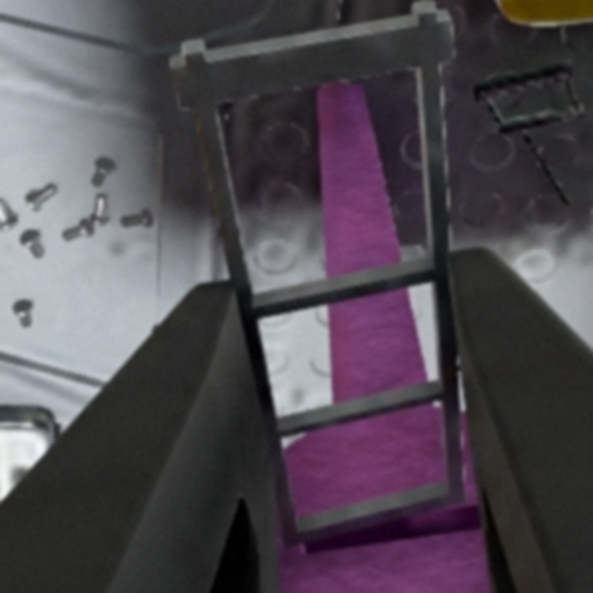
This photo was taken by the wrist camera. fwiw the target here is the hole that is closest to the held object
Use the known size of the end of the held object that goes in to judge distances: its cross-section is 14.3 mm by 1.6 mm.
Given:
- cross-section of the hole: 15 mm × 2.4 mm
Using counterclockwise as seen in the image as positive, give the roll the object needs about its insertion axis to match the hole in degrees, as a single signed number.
-5

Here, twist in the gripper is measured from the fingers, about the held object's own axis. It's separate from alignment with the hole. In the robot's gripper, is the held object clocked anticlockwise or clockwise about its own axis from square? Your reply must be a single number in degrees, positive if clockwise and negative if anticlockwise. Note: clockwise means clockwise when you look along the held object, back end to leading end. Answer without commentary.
-7

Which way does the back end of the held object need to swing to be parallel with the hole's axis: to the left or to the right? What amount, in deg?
1° left

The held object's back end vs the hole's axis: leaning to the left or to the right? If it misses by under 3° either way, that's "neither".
neither

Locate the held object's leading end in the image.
(375, 524)

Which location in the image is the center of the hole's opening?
(399, 528)

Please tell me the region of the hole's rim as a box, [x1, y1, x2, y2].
[300, 502, 500, 554]

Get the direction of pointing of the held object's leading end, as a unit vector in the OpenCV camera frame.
[0.11, 0.83, 0.55]

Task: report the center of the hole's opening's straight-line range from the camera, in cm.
11.0 cm

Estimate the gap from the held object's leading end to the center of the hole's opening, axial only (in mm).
1.1

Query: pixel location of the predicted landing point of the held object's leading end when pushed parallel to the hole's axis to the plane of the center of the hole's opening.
(376, 533)

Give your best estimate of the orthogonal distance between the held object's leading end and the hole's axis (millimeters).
1.8
